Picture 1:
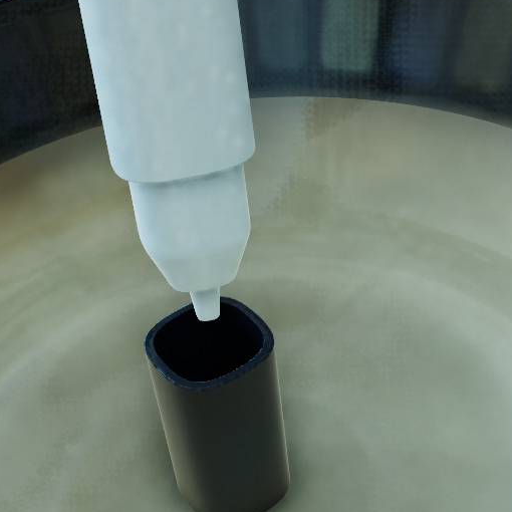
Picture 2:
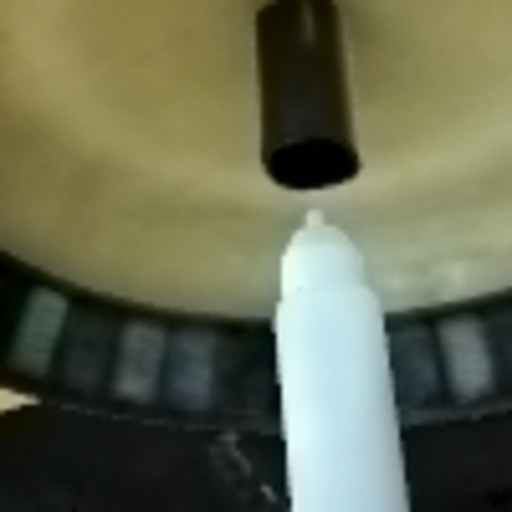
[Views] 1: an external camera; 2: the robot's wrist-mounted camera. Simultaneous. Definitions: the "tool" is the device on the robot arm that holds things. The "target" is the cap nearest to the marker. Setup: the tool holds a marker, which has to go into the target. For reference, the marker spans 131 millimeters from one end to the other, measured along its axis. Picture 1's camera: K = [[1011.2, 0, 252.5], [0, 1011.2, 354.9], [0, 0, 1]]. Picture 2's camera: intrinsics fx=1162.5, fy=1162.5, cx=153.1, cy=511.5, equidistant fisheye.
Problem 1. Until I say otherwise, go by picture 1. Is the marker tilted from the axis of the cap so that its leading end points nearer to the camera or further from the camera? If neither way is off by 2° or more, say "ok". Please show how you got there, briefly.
If it were straight, the marker would be seen about 47° from end-on
It's seen about 59° from end-on
Its tail end leans 59 - 47 = 12° further from the camera, so its leading end points nearer to the camera
Final answer: Nearer

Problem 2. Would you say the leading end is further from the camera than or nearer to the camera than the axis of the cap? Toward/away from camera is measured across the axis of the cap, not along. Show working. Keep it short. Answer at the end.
Picture 1: leading end at (208, 318), cap at (208, 340)
Picture 2: leading end at (314, 213), cap at (311, 163)
Let g be the gap along the axis, d the offset away from picture 1's camera, and s the offset to the right in picture 1
s ≈ 0.6 mm
In picture 1 it looks 3.1 mm out along the axis: 0.71 g + 0.7 d = 3.1
In picture 2 it looks 9.3 mm out along the axis: 0.83 g - 0.55 d + 0.1 s = 9.3
Solving: g = 8.4 mm, d = -4.1 mm
Final answer: Nearer

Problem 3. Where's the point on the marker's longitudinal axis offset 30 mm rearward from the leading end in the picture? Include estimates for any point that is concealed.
(176, 113)

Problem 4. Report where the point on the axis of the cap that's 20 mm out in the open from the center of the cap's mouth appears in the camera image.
(190, 236)

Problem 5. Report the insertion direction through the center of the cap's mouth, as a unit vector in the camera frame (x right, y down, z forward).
[0.09, 0.69, 0.72]

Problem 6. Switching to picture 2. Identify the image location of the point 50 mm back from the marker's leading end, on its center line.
(342, 440)

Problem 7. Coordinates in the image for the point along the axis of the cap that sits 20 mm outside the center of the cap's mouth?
(318, 256)

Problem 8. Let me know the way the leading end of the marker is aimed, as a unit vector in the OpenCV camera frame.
[-0.01, -0.87, 0.49]

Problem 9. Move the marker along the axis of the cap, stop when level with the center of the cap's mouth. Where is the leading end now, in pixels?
(311, 176)

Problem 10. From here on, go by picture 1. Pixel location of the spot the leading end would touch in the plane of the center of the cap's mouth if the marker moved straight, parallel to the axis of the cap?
(215, 359)
